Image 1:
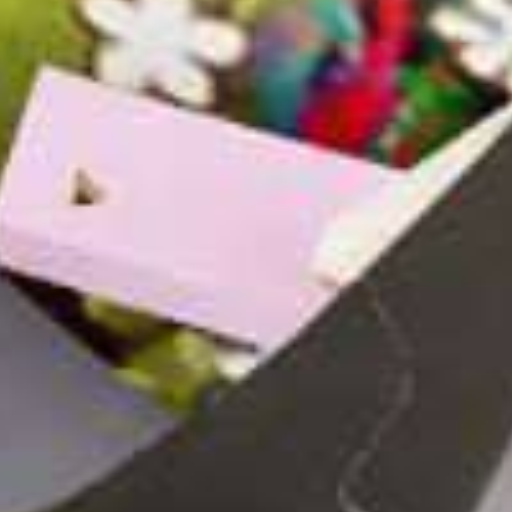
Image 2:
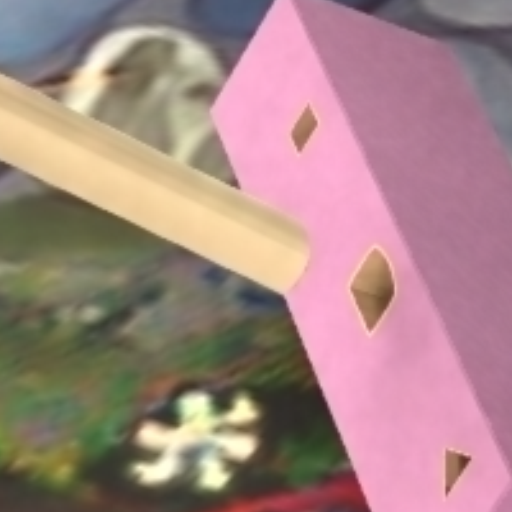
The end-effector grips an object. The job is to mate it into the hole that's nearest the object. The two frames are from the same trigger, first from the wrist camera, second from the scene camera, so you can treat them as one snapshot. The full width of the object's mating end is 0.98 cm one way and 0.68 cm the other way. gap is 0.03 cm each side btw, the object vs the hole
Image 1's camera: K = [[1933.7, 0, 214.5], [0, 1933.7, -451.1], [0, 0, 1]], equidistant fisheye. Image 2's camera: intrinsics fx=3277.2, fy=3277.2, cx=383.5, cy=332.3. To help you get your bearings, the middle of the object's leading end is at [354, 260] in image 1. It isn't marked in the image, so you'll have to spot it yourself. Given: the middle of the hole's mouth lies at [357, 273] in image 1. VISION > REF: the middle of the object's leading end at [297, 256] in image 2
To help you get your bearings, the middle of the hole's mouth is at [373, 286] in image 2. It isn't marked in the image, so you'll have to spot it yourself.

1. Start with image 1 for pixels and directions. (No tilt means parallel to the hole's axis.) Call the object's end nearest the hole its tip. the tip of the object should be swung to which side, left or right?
right

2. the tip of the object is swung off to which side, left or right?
left

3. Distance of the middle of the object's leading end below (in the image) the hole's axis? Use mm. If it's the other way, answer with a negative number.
1.1

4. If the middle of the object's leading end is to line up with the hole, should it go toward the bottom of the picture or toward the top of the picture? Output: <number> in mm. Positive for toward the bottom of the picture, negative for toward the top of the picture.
-1.1

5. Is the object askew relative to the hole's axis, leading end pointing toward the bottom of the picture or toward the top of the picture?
Up

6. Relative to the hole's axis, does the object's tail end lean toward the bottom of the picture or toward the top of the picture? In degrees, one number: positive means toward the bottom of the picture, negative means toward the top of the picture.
6

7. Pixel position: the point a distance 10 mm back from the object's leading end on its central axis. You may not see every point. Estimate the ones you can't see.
[372, 250]

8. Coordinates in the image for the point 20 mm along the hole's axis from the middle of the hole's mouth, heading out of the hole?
[379, 238]

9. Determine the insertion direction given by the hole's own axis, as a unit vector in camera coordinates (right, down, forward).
[-0.06, 0.55, 0.83]

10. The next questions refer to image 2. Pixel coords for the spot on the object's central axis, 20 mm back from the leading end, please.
[158, 190]

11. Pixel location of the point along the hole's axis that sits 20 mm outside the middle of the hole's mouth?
[236, 241]

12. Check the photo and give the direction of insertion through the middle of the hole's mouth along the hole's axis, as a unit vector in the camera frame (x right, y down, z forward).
[0.83, 0.27, 0.48]

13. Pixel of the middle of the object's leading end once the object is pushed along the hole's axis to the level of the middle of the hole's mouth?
[383, 284]

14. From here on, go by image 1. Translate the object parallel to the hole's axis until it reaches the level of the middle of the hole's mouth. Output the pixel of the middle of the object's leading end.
[341, 281]
